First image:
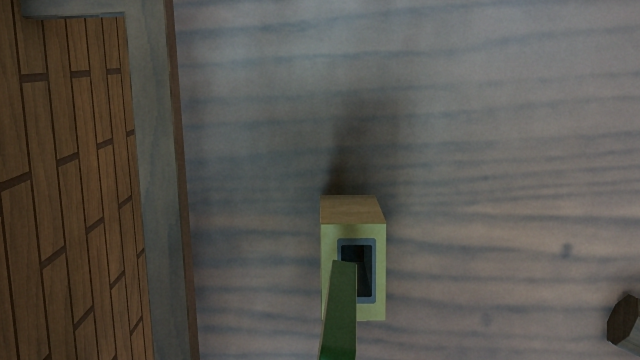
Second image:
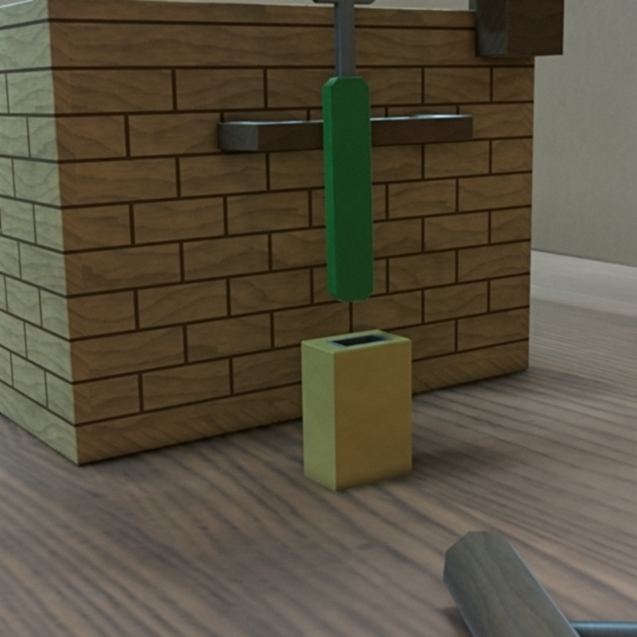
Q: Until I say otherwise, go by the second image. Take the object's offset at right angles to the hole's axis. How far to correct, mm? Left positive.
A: -2 mm
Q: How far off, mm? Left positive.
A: 2 mm
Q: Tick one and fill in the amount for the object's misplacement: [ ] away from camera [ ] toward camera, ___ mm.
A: Away from camera, 4 mm
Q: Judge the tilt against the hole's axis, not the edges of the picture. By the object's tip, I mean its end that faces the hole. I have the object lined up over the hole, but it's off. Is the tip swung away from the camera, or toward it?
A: Toward the camera.
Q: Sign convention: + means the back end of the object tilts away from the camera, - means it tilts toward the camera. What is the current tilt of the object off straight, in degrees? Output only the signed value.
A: +3.2
